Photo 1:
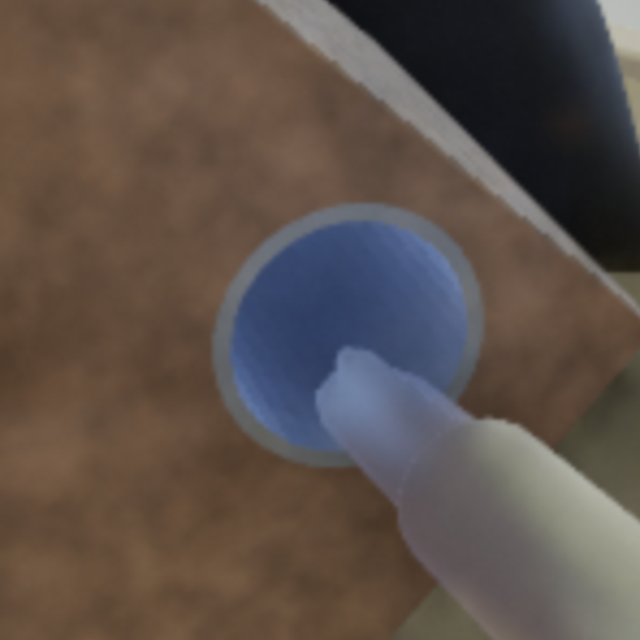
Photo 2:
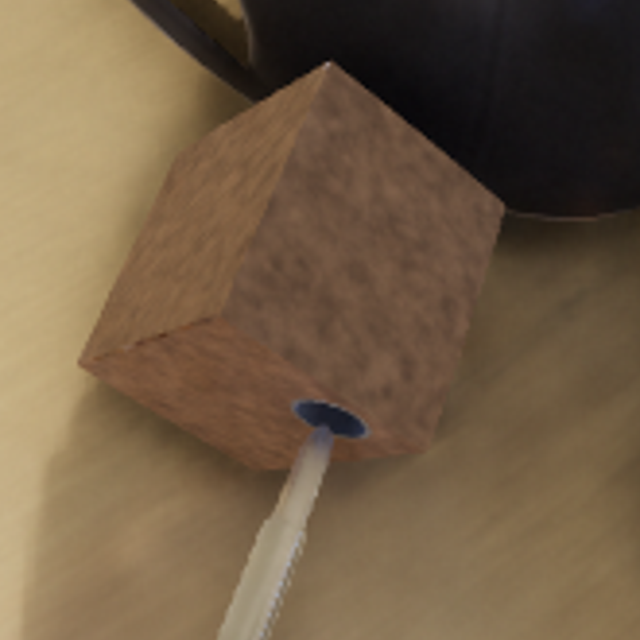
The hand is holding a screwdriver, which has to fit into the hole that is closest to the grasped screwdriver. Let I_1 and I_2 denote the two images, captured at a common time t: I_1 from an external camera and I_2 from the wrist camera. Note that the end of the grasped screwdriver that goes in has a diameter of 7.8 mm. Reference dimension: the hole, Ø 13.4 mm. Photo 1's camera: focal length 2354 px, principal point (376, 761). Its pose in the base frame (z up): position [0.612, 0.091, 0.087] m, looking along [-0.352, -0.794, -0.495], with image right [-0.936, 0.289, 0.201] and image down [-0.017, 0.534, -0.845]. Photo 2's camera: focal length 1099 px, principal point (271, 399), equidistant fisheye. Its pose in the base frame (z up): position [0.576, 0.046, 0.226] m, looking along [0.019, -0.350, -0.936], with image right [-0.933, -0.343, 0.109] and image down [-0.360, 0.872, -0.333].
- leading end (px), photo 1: (340, 373)
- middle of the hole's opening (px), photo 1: (350, 339)
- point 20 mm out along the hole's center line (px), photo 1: (468, 503)
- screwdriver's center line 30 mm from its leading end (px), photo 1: (540, 557)
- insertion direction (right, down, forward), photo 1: [-0.29, -0.53, 0.79]
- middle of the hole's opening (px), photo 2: (330, 419)
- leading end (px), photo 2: (325, 425)
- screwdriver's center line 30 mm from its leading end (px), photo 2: (269, 571)
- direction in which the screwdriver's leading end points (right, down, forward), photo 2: [0.34, -0.81, 0.48]
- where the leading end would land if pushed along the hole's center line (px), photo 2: (326, 421)
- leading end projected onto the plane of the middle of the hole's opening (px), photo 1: (337, 367)
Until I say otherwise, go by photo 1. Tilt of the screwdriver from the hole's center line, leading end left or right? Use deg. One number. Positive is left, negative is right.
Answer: 1
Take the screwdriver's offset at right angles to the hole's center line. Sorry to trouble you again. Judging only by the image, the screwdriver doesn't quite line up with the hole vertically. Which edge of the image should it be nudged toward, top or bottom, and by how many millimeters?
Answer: Top, 1.6 mm
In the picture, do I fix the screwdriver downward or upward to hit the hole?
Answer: Fix it upward in the picture.
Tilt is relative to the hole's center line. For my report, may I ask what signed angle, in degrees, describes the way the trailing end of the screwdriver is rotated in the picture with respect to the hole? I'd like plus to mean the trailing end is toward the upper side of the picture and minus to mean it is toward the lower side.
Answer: +8°
